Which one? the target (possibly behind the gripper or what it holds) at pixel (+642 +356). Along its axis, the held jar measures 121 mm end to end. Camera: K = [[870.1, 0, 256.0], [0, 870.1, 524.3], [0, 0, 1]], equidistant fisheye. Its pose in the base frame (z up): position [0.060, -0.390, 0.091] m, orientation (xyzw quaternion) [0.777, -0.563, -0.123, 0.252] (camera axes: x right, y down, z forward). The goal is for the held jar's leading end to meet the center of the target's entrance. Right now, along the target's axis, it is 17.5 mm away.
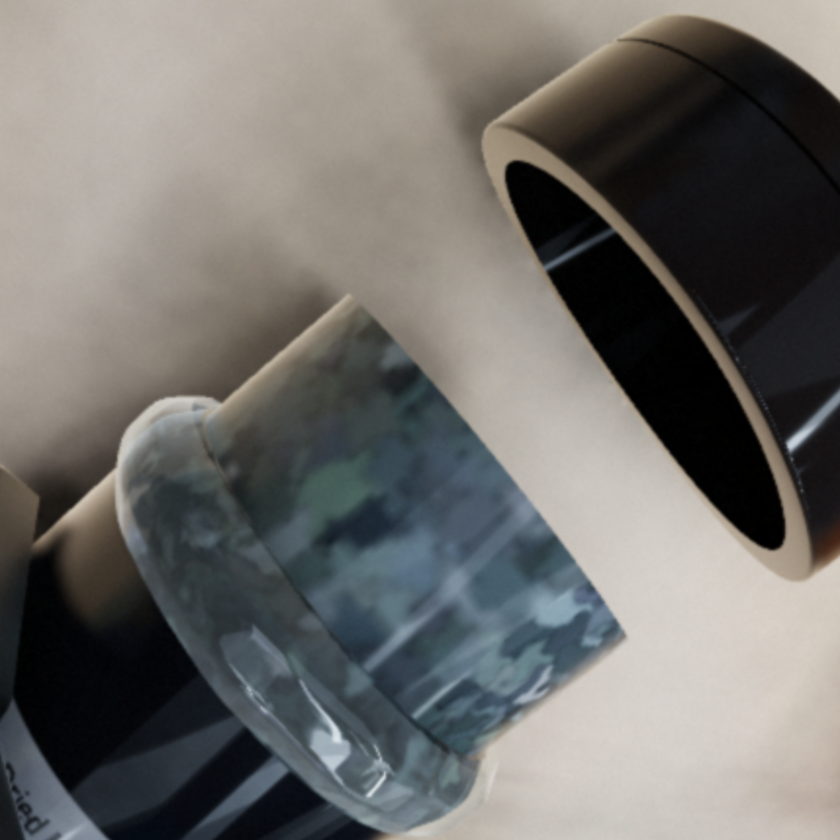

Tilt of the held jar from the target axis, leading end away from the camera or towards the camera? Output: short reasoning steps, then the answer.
Leading end at [491, 465]
50 mm back along its center line: [111, 765]
If it were straight, that would be at [99, 729]
The difference has a component of 11.0 px towards the camera
At about 4.85 px/mm, that's 11.0 / 4.85 = 2.3 mm
Its rear end leans asin(2.3 / 50) = 3° that way, so its leading end points away from the camera
Answer: Away
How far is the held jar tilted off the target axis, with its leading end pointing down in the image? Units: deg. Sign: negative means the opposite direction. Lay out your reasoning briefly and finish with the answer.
Leading end at [491, 465]
50 mm back along its center line: [111, 765]
If it were straight, that would be at [99, 729]
The difference has a component of 35.8 px down in the image
At about 9.19 px/mm, that's 35.8 / 9.19 = 3.9 mm
Its rear end leans asin(3.9 / 50) = 4° that way, so its leading end points up in the image
Answer: -4
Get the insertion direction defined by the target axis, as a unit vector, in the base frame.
[0.85, -0.53, 0.00]
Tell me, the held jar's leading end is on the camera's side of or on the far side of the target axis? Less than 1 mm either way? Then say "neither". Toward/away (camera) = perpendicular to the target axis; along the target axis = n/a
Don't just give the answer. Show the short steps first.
Leading end at [491, 465], target at [642, 356]
Gap along the axis ≈ 17.5 mm
Pushed straight in, it lands at [640, 359]
Its miss has a component of 3.7 px away from the camera
Scale that way ≈ 2.05 px/mm
Offset = 3.7 / 2.05 = 1.8 mm
Answer: Far side
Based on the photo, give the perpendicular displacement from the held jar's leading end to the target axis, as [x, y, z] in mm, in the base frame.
[0.6, 0.9, 1.5]
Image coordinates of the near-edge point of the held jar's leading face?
[497, 460]
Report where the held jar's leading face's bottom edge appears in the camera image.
[623, 636]
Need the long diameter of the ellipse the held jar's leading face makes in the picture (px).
443 px
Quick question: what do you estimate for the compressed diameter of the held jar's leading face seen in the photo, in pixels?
16 px
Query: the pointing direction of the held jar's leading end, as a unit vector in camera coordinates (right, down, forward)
[0.75, -0.63, -0.22]
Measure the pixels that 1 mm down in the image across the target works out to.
11.0
